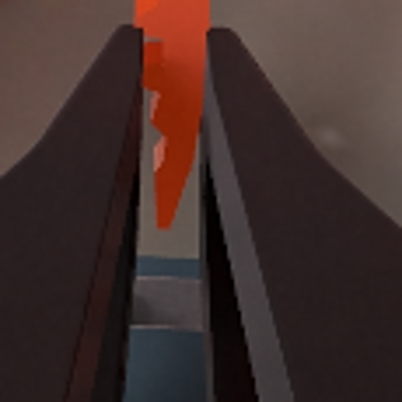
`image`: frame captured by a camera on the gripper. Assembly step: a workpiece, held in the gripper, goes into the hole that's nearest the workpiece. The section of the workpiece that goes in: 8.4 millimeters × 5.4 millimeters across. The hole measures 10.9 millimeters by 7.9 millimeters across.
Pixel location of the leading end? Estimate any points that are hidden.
(163, 215)

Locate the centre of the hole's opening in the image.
(161, 302)

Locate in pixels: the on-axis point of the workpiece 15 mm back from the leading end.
(170, 111)

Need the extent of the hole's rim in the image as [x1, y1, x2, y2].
[119, 277, 201, 328]

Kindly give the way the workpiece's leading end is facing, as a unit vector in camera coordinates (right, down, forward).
[-0.06, 0.91, 0.40]

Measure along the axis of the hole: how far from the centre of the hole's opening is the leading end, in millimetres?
19 mm

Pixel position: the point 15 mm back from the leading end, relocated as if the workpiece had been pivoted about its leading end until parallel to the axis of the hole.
(168, 123)

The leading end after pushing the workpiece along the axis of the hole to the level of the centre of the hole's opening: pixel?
(158, 314)

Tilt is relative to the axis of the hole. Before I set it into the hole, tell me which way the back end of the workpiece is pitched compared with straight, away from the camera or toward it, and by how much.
Away from the camera by 9°

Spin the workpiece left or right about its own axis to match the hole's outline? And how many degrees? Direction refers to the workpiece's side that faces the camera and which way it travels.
2° left

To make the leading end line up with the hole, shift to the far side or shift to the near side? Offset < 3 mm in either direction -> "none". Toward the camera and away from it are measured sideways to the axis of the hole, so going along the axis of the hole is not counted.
none

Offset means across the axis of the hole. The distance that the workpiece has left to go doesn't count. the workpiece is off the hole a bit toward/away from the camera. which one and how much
toward, 2 mm

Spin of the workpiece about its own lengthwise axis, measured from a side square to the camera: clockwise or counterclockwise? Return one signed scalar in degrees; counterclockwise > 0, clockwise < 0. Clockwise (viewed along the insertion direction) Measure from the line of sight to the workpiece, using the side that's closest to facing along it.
2
